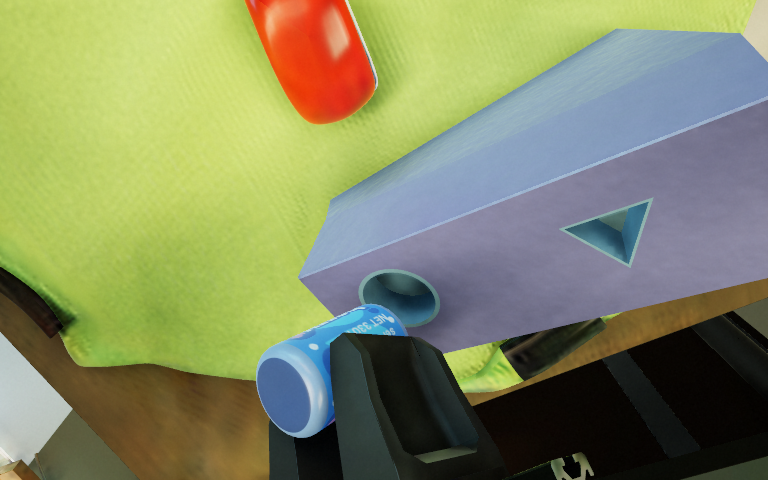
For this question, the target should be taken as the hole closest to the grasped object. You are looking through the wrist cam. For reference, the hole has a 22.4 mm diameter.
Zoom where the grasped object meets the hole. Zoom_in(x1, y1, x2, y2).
zoom_in(190, 160, 510, 480)
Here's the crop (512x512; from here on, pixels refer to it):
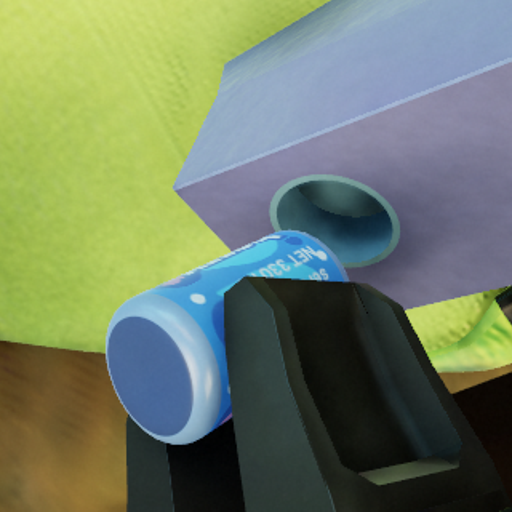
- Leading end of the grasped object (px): (309, 285)
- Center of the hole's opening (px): (334, 223)
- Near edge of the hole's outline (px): (344, 182)
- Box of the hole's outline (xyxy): [276, 180, 392, 262]
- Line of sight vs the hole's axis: 48°
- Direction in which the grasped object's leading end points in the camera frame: [0.59, -0.18, 0.79]
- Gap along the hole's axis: 16 mm
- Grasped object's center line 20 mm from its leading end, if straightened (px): (282, 387)
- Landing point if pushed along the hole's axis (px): (327, 219)
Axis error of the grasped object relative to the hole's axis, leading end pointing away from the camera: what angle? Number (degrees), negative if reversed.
20
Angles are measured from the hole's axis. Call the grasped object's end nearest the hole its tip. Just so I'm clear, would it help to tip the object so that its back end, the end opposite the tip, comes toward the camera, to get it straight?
No
